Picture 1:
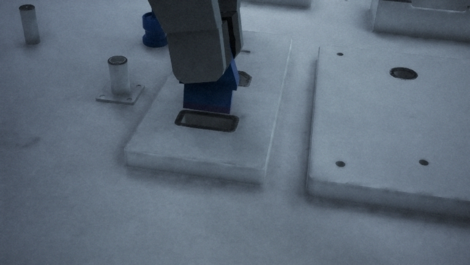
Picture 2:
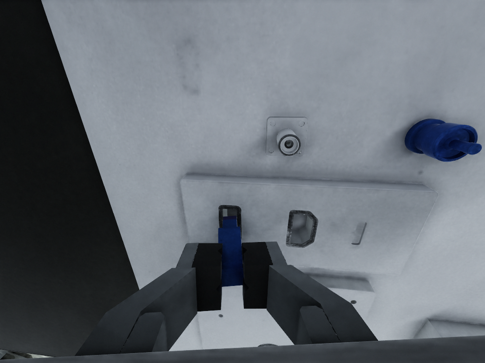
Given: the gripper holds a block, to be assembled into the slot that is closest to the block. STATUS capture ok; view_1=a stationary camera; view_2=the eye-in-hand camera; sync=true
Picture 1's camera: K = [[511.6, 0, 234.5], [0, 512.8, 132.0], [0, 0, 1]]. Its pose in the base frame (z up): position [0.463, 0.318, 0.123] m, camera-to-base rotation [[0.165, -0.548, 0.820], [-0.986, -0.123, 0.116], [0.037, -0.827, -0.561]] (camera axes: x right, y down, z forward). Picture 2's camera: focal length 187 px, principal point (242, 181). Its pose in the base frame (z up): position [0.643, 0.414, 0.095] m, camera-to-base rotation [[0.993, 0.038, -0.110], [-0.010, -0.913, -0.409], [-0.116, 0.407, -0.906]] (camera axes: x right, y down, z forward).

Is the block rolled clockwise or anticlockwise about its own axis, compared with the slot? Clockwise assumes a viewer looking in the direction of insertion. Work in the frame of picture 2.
anticlockwise
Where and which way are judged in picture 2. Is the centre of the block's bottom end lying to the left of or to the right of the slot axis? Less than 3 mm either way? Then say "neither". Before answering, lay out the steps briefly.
Leading end at (231, 230), slot at (230, 224)
Gap along the axis ≈ 4.8 mm
Pushed straight in, it lands at (233, 224)
Its miss has a component of 2.7 px to the right
Scale that way ≈ 1.88 px/mm
Offset = 2.7 / 1.88 = 1.4 mm
=> neither
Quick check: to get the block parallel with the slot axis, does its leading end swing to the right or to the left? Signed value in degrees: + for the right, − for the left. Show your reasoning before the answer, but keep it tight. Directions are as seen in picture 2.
Leading end at (231, 230)
20 mm back along its center line: (231, 263)
If it were straight, that would be at (223, 261)
The difference has a component of 8.5 px to the right
At about 2.43 px/mm, that's 8.5 / 2.43 = 3.5 mm
Its tail end leans asin(3.5 / 20) = 10° that way, so its leading end points to the left
=> +10
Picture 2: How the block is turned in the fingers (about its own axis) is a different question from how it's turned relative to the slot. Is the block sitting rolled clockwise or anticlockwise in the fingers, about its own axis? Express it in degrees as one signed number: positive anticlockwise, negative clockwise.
+6
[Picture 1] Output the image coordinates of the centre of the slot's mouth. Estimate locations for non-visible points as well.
(206, 120)
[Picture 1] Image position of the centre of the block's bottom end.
(207, 108)
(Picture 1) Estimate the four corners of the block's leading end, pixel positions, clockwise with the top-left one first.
(185, 102), (231, 107), (229, 114), (182, 108)
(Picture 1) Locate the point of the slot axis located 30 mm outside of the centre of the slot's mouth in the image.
(207, 49)
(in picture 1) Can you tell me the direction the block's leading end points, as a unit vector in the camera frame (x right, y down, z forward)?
[-0.10, 0.90, 0.42]
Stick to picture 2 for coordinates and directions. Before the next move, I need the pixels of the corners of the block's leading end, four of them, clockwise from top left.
(222, 216), (236, 215), (239, 242), (226, 244)
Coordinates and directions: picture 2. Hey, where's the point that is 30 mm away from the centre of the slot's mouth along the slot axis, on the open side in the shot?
(216, 272)
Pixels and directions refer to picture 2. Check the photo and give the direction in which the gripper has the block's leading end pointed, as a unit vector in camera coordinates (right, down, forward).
[-0.06, -0.44, 0.90]
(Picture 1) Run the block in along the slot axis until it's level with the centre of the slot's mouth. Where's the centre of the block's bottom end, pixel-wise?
(207, 118)
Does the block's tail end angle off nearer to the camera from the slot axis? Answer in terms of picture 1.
no
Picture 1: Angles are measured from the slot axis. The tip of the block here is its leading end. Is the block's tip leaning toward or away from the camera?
It's leaning toward the camera.
